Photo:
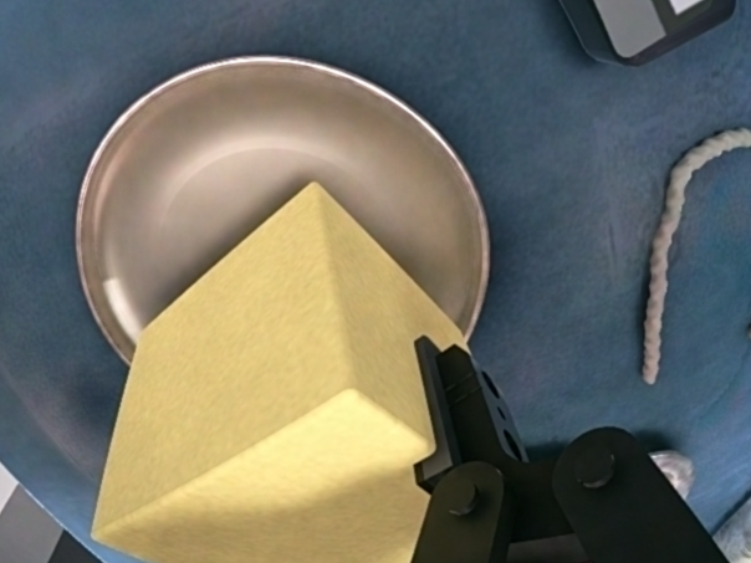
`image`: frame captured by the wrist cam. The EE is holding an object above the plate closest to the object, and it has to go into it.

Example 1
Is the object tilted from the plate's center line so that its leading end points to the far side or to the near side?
Near side

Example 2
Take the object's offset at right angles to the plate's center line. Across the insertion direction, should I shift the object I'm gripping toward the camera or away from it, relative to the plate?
I should shift it toward the camera.

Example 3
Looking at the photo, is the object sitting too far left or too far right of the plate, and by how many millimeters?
Too far right, 14 mm

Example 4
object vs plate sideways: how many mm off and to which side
14 mm, right

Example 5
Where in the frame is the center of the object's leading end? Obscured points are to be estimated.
(304, 333)

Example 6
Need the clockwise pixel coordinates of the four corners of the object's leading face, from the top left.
(139, 331), (314, 178), (461, 330), (297, 433)

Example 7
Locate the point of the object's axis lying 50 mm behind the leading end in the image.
(317, 478)

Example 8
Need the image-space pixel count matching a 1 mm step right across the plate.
3.2

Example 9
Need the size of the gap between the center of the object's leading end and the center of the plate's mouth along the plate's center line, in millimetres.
11 mm

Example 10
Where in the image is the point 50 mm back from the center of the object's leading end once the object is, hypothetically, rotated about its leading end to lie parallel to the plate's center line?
(279, 464)

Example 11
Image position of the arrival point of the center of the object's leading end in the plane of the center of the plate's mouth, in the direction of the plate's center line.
(307, 313)

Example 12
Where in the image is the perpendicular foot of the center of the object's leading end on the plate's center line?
(261, 305)
